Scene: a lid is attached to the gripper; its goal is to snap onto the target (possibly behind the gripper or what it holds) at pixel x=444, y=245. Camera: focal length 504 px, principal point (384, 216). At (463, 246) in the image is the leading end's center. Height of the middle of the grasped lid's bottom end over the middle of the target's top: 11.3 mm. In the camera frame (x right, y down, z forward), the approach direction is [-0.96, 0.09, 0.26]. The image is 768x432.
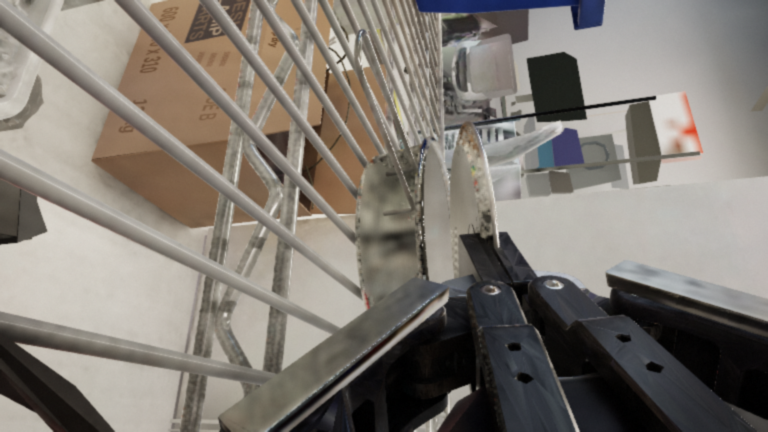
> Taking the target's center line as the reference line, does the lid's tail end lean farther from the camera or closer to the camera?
Farther
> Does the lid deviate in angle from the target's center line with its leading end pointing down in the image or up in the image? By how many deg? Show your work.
Leading end at (463, 246)
10 mm back along its center line: (488, 244)
If it were straight, that would be at (488, 244)
The difference has a component of 0.3 px down in the image
At about 2.51 px/mm, that's 0.3 / 2.51 = 0.1 mm
Its tail end leans asin(0.1 / 10) = 1° that way, so its leading end points up in the image
Answer: Up, 1°
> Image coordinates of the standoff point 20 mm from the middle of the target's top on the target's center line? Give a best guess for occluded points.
(489, 241)
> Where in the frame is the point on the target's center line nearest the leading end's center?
(469, 243)
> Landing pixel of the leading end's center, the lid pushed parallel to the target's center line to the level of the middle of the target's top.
(435, 248)
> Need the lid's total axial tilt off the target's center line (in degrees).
14°
